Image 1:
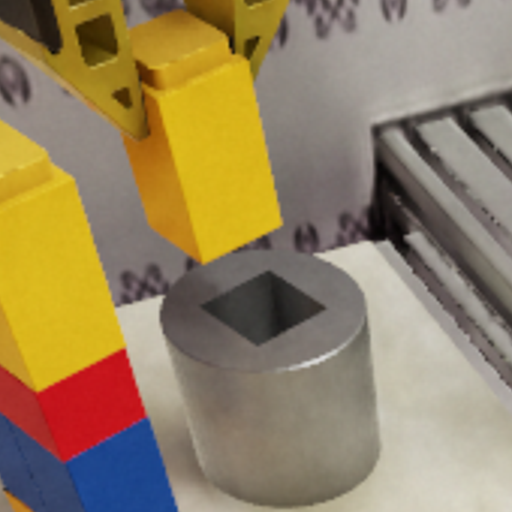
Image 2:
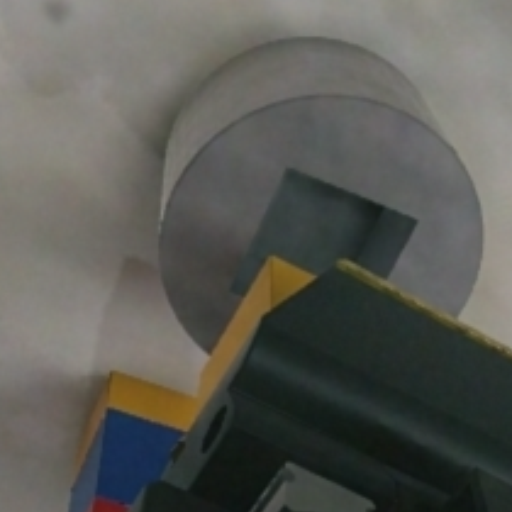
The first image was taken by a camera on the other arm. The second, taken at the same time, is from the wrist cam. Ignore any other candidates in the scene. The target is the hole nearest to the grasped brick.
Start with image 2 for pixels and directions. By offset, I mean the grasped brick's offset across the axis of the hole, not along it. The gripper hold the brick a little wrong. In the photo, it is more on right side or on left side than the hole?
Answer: Left side
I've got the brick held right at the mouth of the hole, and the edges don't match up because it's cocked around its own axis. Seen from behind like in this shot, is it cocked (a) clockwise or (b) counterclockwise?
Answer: a
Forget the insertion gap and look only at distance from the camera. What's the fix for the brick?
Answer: Move it toward the camera.
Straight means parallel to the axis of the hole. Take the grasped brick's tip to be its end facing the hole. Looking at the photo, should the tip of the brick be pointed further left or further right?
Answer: It should be pointed further left.
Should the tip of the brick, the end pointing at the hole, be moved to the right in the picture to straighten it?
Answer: No
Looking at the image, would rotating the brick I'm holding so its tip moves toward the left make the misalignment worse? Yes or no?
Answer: No
